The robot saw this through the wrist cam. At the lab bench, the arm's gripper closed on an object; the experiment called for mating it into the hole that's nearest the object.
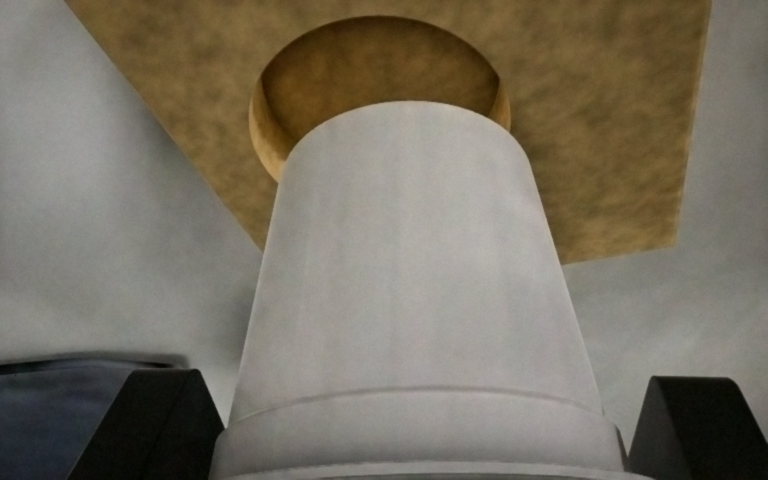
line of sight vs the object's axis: 52°
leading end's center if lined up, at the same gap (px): (378, 204)

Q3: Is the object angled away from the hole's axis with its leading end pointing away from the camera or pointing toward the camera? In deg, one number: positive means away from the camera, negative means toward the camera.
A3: -6

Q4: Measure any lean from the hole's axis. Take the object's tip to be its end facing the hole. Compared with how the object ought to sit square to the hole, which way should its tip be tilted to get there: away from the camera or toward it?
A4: Away from the camera

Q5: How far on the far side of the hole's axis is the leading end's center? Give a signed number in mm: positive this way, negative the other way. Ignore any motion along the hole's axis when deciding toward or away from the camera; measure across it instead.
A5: -3.2
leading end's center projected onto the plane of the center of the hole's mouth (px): (402, 122)
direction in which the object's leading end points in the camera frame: [-0.01, -0.83, 0.55]
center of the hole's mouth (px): (379, 137)
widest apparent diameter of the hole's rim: 261 px
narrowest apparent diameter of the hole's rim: 206 px
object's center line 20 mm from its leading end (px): (409, 310)
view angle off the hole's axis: 40°
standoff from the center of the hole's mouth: 15.9 mm
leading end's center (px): (404, 190)
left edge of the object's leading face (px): (281, 192)

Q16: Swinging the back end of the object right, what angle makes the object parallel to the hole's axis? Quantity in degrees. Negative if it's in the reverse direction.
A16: -1
